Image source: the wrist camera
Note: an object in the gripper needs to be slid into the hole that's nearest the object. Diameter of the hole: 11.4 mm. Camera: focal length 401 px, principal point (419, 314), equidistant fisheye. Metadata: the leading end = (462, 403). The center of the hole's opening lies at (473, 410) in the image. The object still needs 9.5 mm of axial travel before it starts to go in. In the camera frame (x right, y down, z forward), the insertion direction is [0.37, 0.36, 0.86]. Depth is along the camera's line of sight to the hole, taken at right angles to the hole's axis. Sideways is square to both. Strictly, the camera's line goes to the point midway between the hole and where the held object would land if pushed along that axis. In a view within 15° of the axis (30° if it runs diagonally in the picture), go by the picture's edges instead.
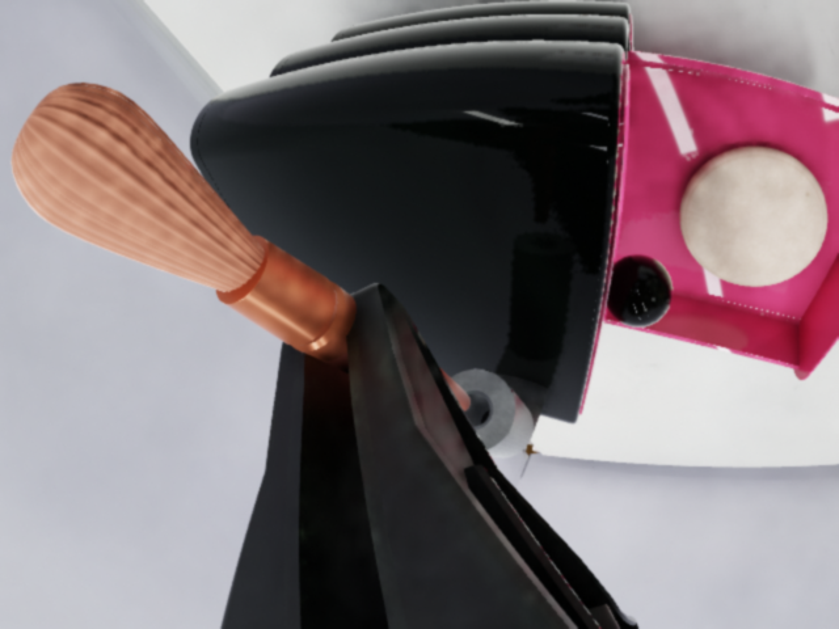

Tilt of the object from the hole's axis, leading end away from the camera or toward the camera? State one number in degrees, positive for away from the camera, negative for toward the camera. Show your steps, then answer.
If it were straight, the object would be seen about 18° from end-on
It's seen about 19° from end-on
Its rear end leans 19 - 18 = 1° away from the camera, so its leading end points toward the camera
Answer: -1

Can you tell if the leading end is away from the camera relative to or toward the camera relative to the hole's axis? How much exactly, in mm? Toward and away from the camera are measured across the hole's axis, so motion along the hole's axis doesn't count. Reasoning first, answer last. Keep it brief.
Leading end at (462, 403), hole at (473, 410)
Gap along the axis ≈ 9.5 mm
Pushed straight in, it lands at (469, 407)
Its miss has a component of 4.5 px away from the camera
Scale that way ≈ 2.81 px/mm
Offset = 4.5 / 2.81 = 1.6 mm
Answer: Away, 1.6 mm
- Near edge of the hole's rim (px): (487, 418)
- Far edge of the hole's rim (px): (459, 402)
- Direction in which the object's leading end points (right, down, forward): [0.38, 0.37, 0.85]
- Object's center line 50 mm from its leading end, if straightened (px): (395, 362)
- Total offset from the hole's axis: 1.6 mm
